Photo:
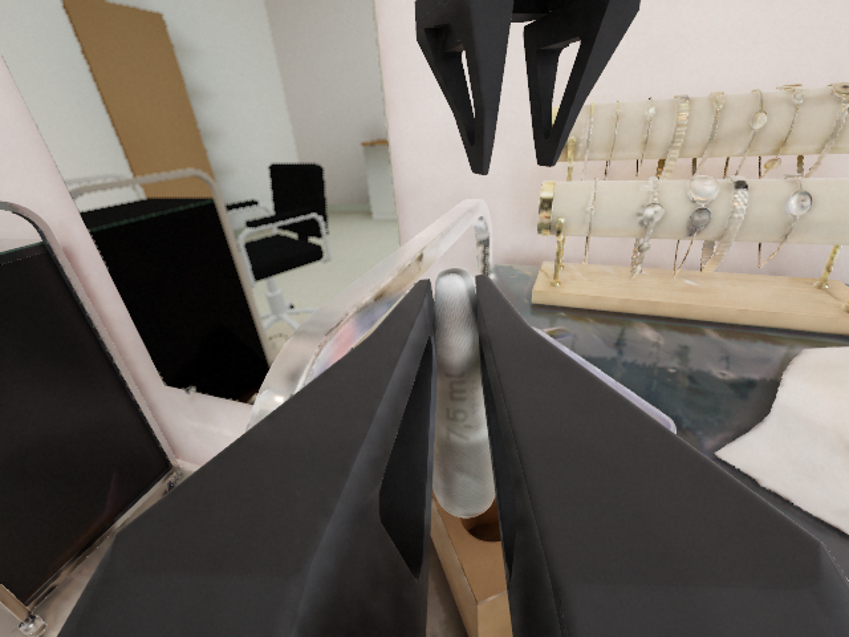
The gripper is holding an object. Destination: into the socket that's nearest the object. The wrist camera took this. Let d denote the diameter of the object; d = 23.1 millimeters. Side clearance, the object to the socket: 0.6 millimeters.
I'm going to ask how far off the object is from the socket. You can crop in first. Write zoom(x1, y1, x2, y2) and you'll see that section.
zoom(160, 187, 610, 637)
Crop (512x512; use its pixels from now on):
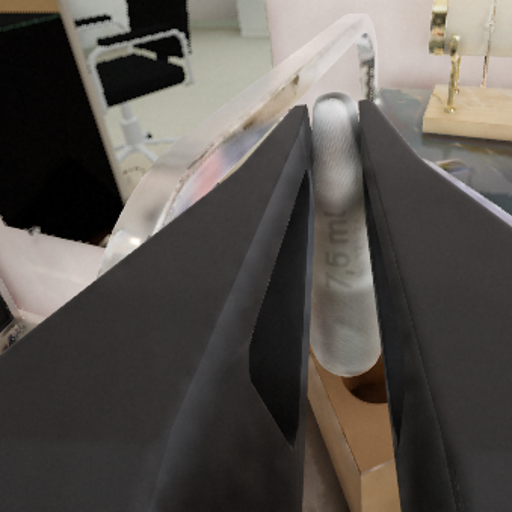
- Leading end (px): (347, 346)
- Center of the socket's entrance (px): (374, 370)
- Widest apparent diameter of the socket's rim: 71 px
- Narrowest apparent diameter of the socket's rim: 61 px
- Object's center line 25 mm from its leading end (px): (343, 296)
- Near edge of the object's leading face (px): (346, 379)
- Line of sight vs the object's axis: 31°
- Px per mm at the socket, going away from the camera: 2.6
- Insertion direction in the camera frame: [0.08, 0.88, 0.46]
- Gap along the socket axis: 23 mm
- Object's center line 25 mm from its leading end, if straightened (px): (344, 288)
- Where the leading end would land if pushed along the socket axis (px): (348, 390)
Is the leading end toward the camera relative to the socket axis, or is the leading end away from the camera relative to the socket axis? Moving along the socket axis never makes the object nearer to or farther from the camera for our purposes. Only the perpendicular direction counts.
Toward
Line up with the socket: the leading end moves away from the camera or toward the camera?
Away
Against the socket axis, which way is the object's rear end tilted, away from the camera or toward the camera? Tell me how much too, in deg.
7° toward
